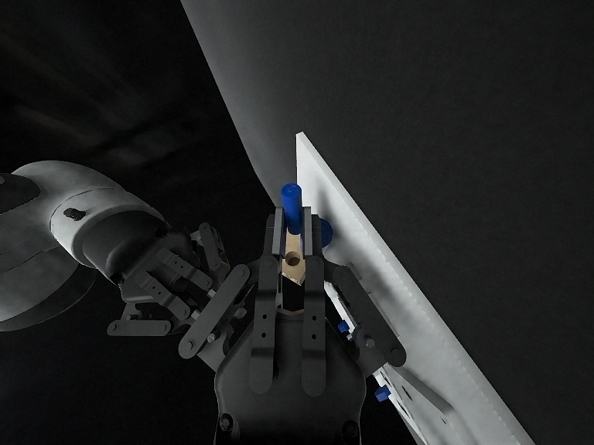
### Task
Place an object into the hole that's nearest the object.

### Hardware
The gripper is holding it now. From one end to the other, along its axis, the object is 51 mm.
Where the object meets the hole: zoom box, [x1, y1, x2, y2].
[240, 180, 340, 280]
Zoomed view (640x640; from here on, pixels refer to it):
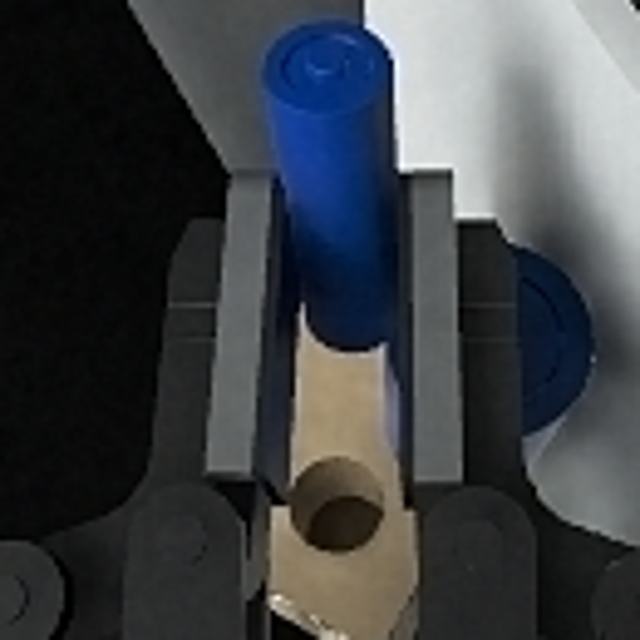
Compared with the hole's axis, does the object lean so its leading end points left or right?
left
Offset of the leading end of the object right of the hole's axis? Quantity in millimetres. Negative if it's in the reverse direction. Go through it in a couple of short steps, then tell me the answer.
Leading end at [353, 313], hole at [336, 504]
Gap along the axis ≈ 76.2 mm
Pushed straight in, it lands at [383, 464]
Its miss has a component of 55.9 px right
Scale that way ≈ 4.89 px/mm
Offset = 55.9 / 4.89 = 11.4 mm
=> 11.4
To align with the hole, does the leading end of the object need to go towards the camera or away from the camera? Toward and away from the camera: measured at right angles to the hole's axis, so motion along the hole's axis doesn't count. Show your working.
Leading end at [353, 313], hole at [336, 504]
Gap along the axis ≈ 76.2 mm
Pushed straight in, it lands at [383, 464]
Its miss has a component of 25.5 px away from the camera
Scale that way ≈ 4.81 px/mm
Offset = 25.5 / 4.81 = 5.3 mm
=> towards
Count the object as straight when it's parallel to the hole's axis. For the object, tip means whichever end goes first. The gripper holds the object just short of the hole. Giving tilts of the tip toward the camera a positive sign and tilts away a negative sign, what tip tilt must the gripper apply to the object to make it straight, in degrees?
-8°
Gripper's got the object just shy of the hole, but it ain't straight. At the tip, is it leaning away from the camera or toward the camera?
Toward
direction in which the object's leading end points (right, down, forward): [0.05, 0.56, 0.83]
